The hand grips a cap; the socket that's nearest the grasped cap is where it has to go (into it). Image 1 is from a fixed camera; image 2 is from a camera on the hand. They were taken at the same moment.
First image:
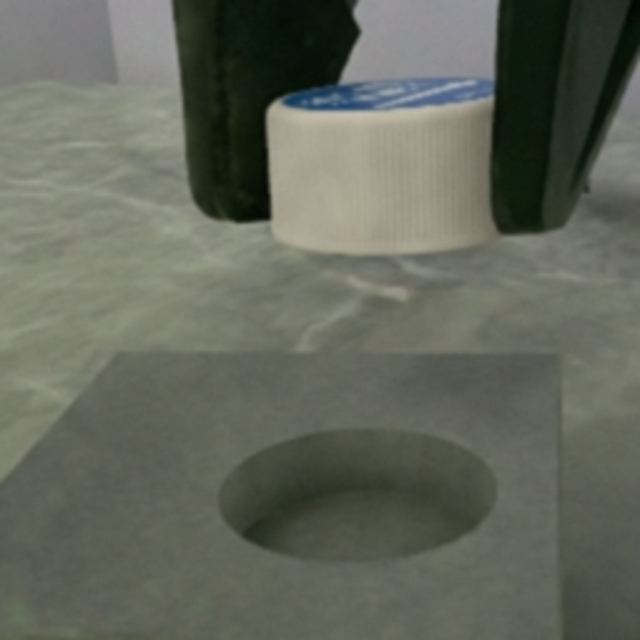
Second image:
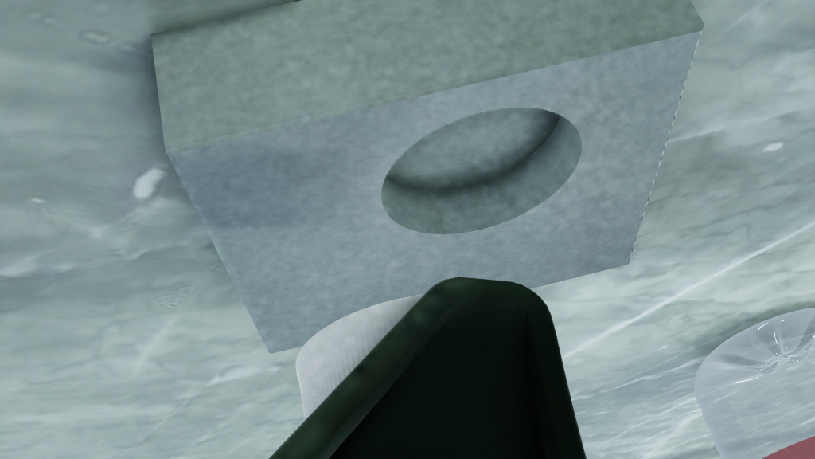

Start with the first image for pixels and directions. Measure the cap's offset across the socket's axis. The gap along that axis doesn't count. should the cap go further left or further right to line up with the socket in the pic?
further left
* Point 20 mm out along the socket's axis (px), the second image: (522, 290)
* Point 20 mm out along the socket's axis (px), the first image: (345, 322)
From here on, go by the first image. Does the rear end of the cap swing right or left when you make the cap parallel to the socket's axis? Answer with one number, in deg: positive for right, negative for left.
-1
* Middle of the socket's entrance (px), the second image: (482, 176)
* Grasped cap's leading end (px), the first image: (399, 222)
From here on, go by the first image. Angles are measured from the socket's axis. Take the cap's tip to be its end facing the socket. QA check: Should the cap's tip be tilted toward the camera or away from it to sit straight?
The tip should be tilted 2° away from the camera.
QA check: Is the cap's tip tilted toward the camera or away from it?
The tip is tilted 2° toward the camera.
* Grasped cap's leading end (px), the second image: (409, 348)
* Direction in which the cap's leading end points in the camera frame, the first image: [0.08, 0.93, 0.35]
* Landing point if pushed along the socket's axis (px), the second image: (367, 189)
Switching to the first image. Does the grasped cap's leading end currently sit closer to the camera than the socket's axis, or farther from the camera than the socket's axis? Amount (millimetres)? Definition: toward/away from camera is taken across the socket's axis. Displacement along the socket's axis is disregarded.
Farther, 17 mm
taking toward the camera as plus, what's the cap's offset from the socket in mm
-17 mm
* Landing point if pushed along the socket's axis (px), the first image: (407, 422)
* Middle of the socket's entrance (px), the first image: (355, 488)
